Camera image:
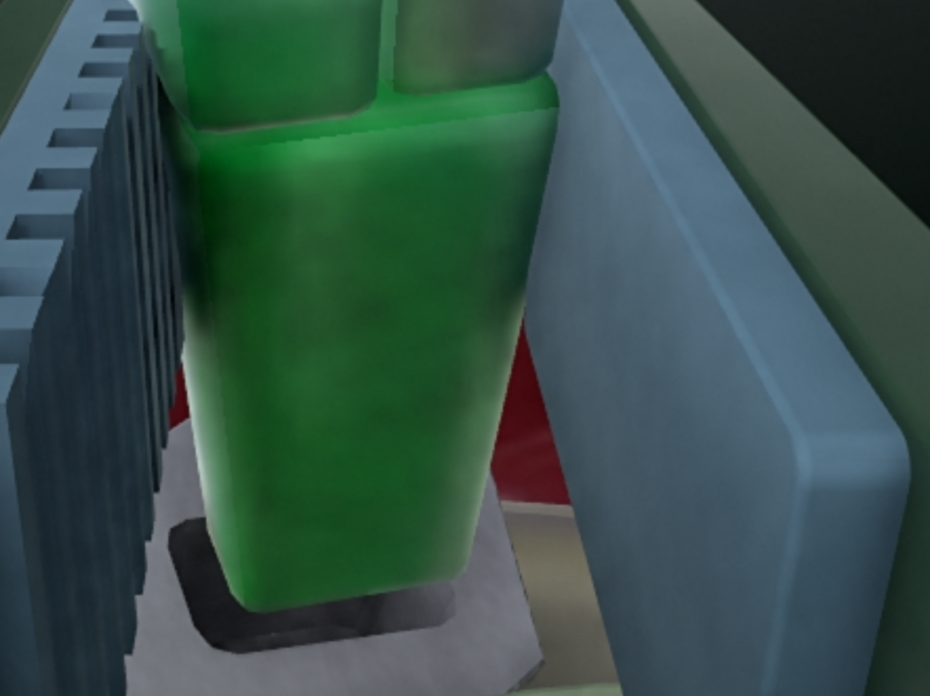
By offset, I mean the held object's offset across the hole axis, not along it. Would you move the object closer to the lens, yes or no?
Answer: Yes
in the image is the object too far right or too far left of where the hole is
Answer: too far right
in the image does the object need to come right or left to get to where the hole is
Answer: left
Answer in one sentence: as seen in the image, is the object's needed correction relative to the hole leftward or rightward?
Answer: Its needed correction is leftward.
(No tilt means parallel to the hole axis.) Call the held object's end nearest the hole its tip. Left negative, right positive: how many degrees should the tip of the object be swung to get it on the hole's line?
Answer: -5.7°
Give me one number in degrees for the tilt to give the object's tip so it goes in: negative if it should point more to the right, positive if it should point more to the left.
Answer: +5.7°
